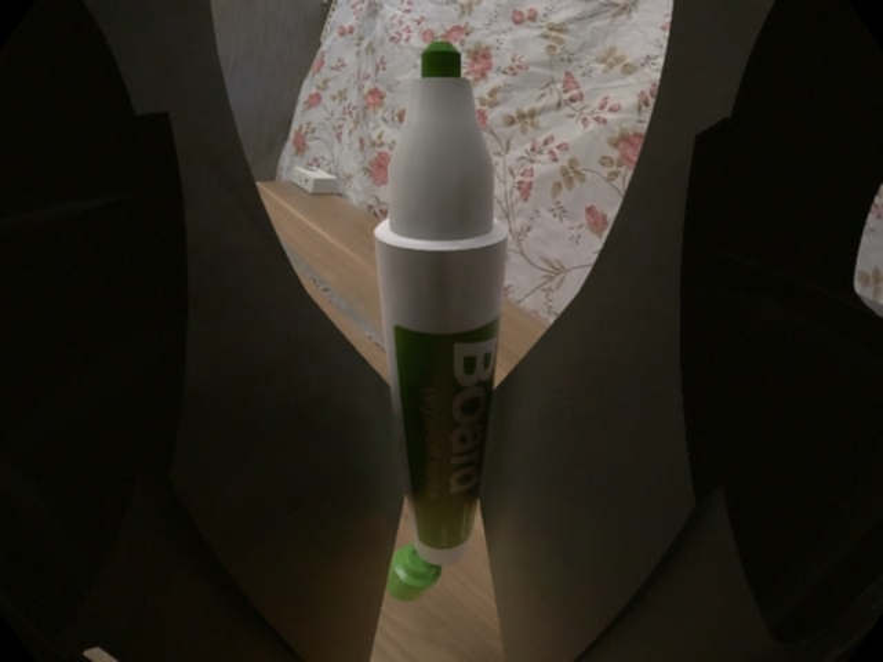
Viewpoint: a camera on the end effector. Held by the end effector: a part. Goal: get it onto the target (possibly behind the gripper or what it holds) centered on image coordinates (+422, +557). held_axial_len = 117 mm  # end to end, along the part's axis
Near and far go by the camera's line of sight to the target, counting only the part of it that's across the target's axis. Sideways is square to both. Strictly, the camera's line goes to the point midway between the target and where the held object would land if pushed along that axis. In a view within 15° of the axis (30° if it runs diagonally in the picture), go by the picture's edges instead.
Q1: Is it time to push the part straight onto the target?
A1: Not yet. Tilt the part's upper end 13° right and 8° away from the camera, pivoting on its lower end. Shift the part 2 mm left and 5 mm toward the camera. Then guide it straight on.

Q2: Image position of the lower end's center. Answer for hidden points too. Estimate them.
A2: (442, 541)

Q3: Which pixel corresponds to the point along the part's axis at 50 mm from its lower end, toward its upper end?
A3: (442, 441)

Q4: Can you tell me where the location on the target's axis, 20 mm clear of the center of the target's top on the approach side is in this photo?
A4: (439, 533)

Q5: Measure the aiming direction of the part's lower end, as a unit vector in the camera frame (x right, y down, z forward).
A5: [0.00, 0.84, 0.54]

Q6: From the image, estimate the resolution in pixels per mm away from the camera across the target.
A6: 2.8

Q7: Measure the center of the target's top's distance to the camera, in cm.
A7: 12.1 cm

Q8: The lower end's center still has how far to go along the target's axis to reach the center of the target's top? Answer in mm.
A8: 8 mm

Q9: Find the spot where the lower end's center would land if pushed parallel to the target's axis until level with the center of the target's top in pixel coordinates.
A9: (435, 550)

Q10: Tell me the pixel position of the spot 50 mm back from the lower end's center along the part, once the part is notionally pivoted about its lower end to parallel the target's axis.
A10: (507, 443)
